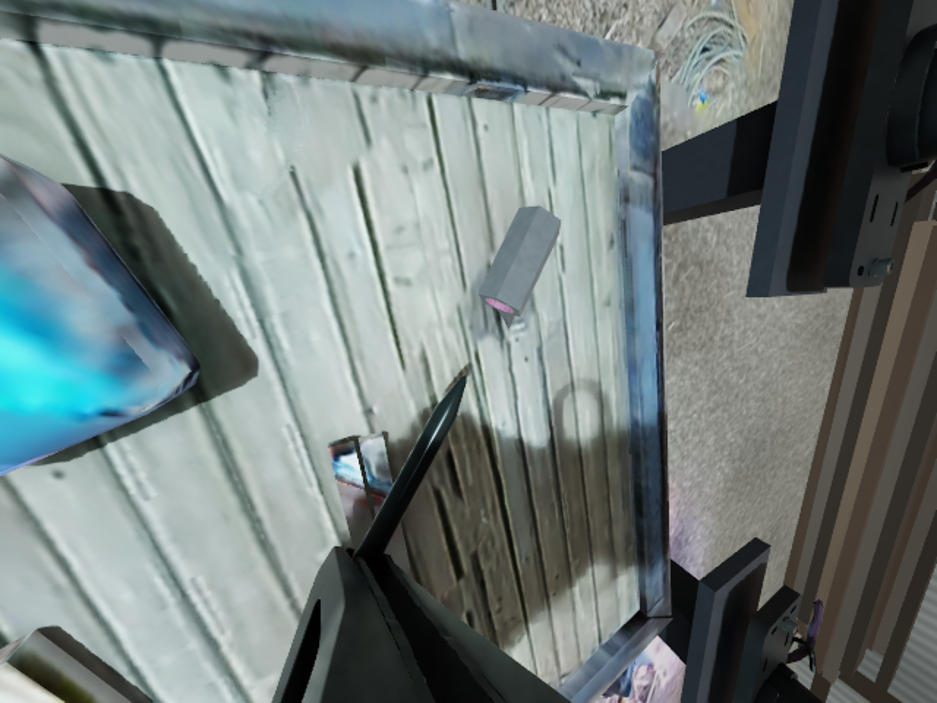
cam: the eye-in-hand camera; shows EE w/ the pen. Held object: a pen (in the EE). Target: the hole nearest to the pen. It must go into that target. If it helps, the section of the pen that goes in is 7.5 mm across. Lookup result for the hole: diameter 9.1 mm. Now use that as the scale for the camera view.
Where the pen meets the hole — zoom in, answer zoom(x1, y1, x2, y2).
zoom(380, 270, 600, 490)
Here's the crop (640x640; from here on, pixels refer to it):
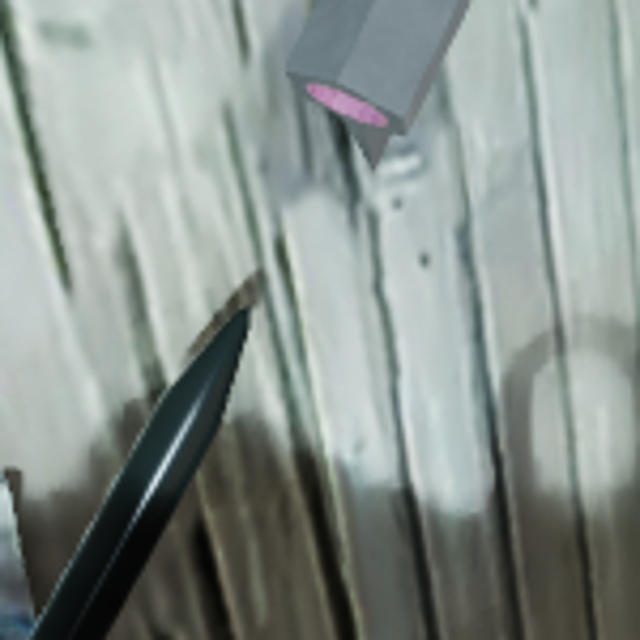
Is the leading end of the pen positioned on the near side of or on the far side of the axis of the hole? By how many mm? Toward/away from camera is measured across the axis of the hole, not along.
Unclear from this view: probably between 7.0 mm to the near side and 3.0 mm to the far side. A closer look or another angle would help.
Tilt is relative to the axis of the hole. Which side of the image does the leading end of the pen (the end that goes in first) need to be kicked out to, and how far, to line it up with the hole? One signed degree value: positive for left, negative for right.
3°
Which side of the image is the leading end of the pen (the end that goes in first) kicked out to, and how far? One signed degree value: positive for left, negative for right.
-3°
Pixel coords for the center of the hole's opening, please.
(346, 105)
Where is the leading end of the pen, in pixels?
(250, 302)
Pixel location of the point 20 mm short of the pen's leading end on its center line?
(165, 459)
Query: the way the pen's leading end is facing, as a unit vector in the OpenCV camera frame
[0.48, -0.87, 0.11]
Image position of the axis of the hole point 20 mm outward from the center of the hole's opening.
(274, 255)
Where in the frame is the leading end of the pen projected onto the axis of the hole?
(252, 302)
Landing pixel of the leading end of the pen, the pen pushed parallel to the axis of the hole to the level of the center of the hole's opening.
(347, 99)
